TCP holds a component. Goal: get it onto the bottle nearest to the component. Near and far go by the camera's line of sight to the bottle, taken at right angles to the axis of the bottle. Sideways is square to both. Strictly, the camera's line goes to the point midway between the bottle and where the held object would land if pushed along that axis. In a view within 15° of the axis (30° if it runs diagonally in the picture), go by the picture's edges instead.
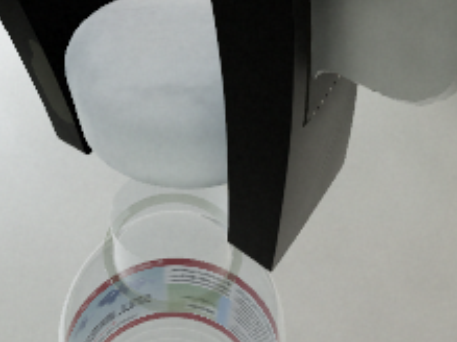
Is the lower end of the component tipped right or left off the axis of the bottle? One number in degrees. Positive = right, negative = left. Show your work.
Lower end at (184, 108)
10 mm back along its center line: (174, 45)
If it were straight, that would be at (175, 42)
The difference has a component of 1.7 px left
At about 8.11 px/mm, that's 1.7 / 8.11 = 0.2 mm
Its rear end leans asin(0.2 / 10) = 1° that way, so its lower end points right
So: 1

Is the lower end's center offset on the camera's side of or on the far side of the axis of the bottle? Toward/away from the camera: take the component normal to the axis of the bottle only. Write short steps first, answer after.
Lower end at (184, 108), bottle at (170, 211)
Gap along the axis ≈ 24.0 mm
Pushed straight on, it lands at (190, 226)
Its miss has a component of 15.8 px towards the camera
Scale that way ≈ 4.53 px/mm
Offset = 15.8 / 4.53 = 3.5 mm
So: camera's side
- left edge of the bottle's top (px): (108, 212)
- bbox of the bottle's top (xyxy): [109, 166, 233, 264]
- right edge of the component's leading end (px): (285, 103)
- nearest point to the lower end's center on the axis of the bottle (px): (157, 95)
